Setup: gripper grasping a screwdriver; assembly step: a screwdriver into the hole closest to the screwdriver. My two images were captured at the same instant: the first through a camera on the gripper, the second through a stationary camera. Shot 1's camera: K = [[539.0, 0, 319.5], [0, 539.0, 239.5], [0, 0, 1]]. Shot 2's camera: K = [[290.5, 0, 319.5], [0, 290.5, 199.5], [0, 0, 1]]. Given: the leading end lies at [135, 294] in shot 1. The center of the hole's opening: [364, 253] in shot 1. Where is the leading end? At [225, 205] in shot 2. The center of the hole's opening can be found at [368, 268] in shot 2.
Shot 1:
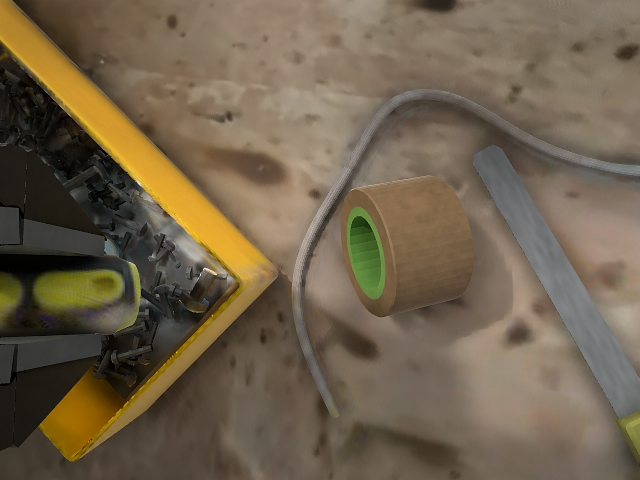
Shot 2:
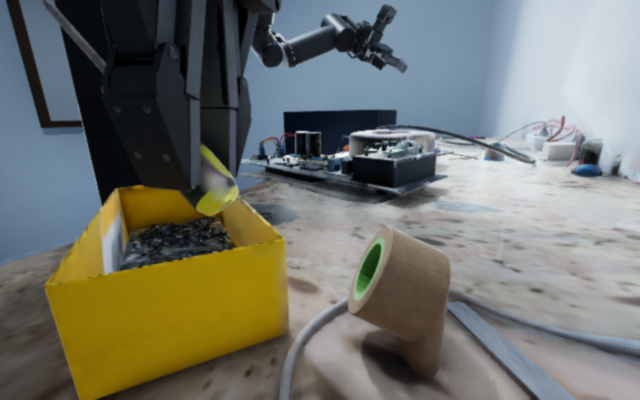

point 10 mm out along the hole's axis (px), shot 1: [337, 258]
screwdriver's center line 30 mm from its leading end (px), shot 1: [25, 295]
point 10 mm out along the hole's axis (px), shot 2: [349, 259]
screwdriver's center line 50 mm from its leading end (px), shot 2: [160, 131]
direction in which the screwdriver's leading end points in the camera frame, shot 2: [0.67, 0.73, -0.08]
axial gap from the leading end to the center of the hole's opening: 75.5 mm
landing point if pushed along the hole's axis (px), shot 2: [365, 271]
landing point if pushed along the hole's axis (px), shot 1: [360, 247]
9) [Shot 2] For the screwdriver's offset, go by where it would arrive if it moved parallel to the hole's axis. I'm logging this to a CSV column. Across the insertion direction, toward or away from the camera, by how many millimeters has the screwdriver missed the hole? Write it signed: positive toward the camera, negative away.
-3.3
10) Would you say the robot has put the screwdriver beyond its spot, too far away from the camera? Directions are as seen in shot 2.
Yes
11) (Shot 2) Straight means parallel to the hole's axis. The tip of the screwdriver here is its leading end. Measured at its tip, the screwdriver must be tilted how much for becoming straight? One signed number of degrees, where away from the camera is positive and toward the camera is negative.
+2°
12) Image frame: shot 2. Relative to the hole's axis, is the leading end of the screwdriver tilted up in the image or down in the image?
down
